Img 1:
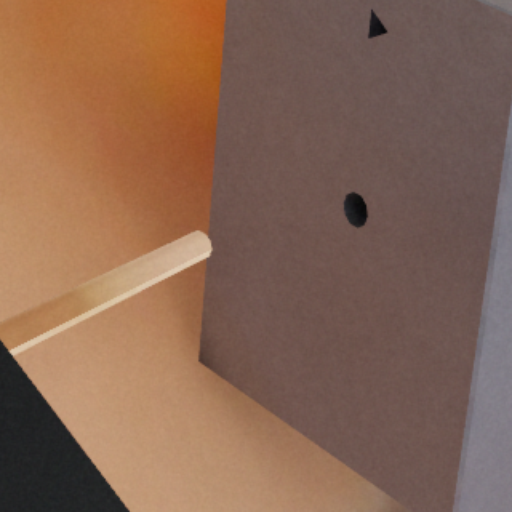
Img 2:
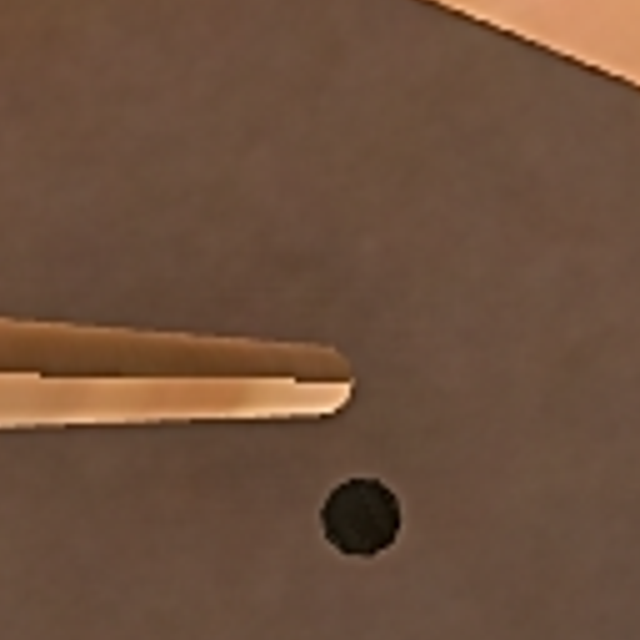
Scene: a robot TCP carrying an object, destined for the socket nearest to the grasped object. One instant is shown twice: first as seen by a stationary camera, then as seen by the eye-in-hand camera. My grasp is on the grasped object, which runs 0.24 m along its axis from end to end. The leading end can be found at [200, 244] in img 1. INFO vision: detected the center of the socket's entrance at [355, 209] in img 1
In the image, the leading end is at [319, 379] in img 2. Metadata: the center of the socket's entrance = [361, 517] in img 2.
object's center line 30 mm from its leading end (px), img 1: [42, 321]
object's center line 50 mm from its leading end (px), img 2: [63, 373]
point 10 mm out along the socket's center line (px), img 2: [342, 483]
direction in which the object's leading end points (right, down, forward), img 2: [0.18, -0.08, 0.98]
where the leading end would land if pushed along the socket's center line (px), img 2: [369, 473]
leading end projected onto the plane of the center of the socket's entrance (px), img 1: [342, 207]

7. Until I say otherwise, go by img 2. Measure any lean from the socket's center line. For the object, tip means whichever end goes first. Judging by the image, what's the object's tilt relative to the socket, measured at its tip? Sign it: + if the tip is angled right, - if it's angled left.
6°

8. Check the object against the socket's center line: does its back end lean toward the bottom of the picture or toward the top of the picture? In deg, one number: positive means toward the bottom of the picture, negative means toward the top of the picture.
13

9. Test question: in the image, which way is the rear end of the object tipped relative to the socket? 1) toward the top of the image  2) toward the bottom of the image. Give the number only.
2

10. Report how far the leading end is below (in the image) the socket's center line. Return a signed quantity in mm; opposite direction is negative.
-2.9

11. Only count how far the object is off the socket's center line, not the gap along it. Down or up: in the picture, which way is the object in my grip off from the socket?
up

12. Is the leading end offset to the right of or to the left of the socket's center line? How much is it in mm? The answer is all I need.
right, 0.5 mm
